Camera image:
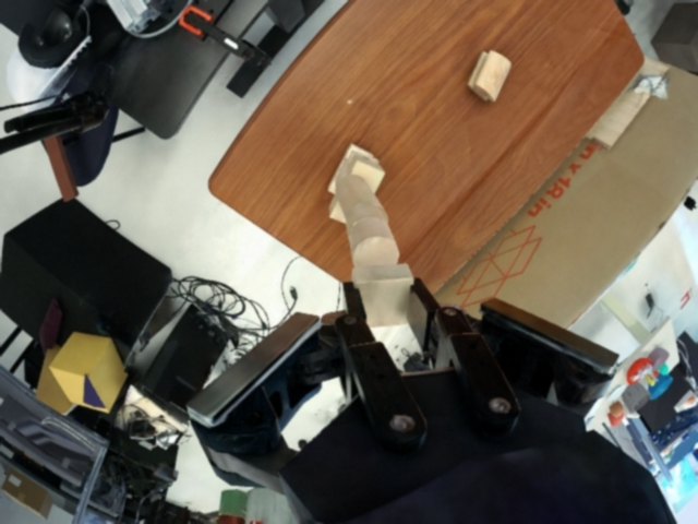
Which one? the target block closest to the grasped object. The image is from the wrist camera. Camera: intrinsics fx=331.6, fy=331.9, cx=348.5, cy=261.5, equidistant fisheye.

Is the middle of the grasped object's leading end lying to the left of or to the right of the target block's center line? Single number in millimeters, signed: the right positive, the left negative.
-2.9
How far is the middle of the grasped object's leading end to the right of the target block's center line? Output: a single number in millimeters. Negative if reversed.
-2.9
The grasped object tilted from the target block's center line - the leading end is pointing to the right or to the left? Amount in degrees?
1° left
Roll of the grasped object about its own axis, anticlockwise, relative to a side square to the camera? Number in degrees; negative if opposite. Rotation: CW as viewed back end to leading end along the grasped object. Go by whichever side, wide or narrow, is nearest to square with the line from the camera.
-14
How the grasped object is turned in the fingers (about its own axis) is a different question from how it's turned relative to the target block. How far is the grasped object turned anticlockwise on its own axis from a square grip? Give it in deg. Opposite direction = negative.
+1
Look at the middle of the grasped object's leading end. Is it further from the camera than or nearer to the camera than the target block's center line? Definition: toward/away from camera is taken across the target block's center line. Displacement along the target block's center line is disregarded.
Further
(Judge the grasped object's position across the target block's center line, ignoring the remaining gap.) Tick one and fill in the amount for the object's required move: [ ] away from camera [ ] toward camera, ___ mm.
Toward camera, 2.3 mm
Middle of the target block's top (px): (375, 257)
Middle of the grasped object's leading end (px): (378, 288)
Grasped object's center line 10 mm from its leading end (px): (382, 299)
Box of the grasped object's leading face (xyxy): [351, 262, 407, 311]
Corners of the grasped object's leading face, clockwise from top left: (351, 266), (407, 262), (403, 307), (352, 311)
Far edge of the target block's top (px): (380, 276)
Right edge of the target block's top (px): (398, 251)
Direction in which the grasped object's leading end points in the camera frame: [-0.09, -0.51, 0.86]
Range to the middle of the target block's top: 20.1 cm
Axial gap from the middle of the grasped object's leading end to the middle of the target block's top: 28.6 mm
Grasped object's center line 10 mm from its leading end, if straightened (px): (381, 299)
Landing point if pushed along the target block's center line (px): (372, 261)
